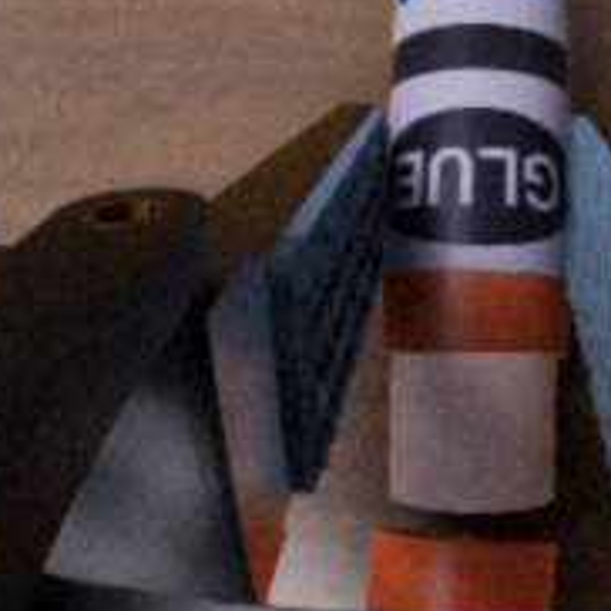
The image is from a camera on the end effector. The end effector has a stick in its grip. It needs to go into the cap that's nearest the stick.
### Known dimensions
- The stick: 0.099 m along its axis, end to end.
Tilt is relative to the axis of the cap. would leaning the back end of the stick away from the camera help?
yes
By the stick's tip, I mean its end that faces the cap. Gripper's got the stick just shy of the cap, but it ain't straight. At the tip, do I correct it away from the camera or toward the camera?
Toward
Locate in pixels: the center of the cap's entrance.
[464, 538]
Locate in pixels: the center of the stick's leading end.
[471, 496]
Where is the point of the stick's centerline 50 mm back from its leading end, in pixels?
[478, 145]
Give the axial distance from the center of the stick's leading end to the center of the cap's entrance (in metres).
0.0060 m
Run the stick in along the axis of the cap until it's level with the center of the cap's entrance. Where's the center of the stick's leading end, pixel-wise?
[467, 538]
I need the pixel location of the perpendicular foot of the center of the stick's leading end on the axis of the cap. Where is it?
[468, 496]
